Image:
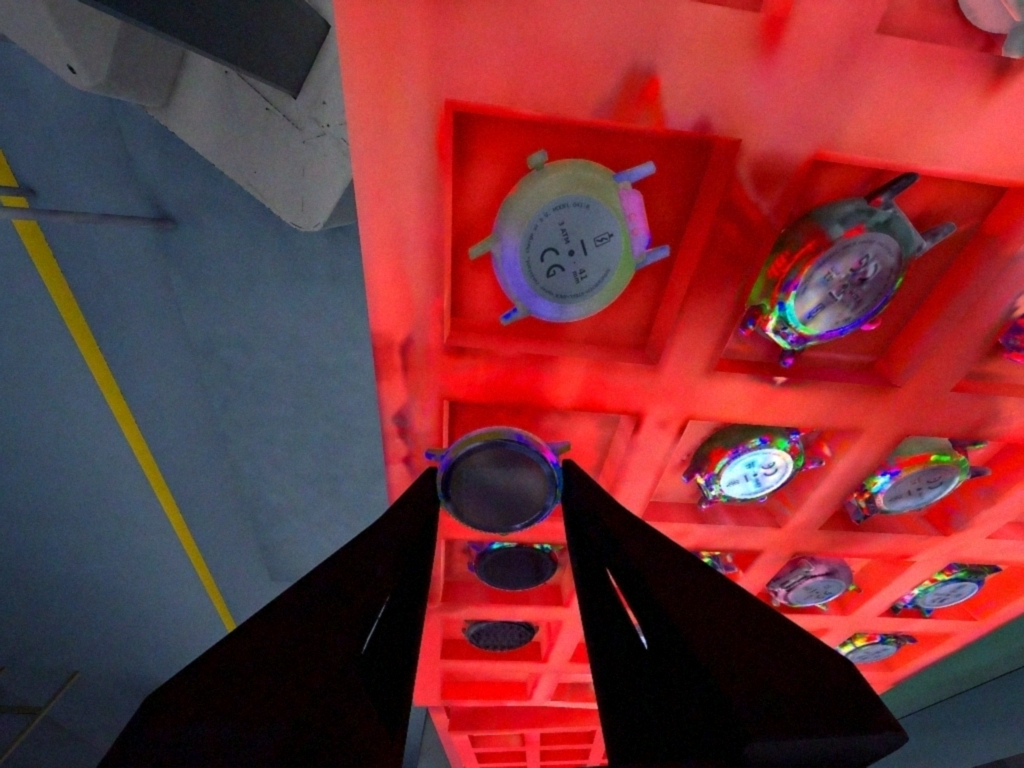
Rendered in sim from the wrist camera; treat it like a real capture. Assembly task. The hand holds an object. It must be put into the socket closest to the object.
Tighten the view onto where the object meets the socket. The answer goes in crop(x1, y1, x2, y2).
crop(230, 180, 770, 720)
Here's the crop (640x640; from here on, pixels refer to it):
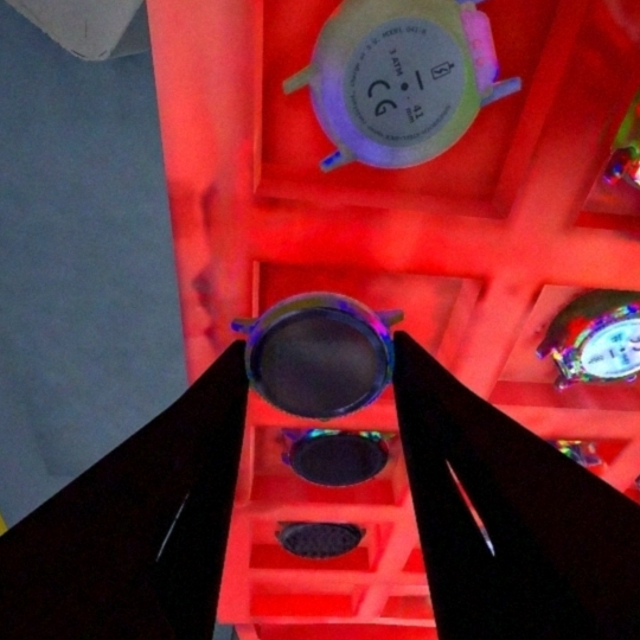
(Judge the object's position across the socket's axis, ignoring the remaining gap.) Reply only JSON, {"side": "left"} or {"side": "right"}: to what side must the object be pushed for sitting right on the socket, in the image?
{"side": "right"}
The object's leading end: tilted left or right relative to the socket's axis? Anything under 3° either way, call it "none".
none
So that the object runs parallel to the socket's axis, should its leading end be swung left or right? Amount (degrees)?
0°
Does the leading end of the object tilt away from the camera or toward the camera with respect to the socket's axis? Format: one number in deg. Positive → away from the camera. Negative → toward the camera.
8
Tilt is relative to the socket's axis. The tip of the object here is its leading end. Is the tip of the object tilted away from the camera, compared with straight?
Yes
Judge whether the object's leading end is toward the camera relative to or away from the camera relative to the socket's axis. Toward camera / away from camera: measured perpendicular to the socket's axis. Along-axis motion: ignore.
toward
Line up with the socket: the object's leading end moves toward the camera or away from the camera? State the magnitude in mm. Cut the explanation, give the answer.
5.1 mm away
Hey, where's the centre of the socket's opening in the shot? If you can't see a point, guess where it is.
[356, 340]
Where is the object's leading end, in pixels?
[320, 342]
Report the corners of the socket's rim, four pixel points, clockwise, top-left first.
[250, 259], [484, 278], [437, 402], [250, 391]
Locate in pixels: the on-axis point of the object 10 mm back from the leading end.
[319, 365]
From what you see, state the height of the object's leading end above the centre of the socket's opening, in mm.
5.6
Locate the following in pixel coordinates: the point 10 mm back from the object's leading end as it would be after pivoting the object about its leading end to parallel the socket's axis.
[319, 368]
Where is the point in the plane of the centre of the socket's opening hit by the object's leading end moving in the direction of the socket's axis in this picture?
[320, 330]
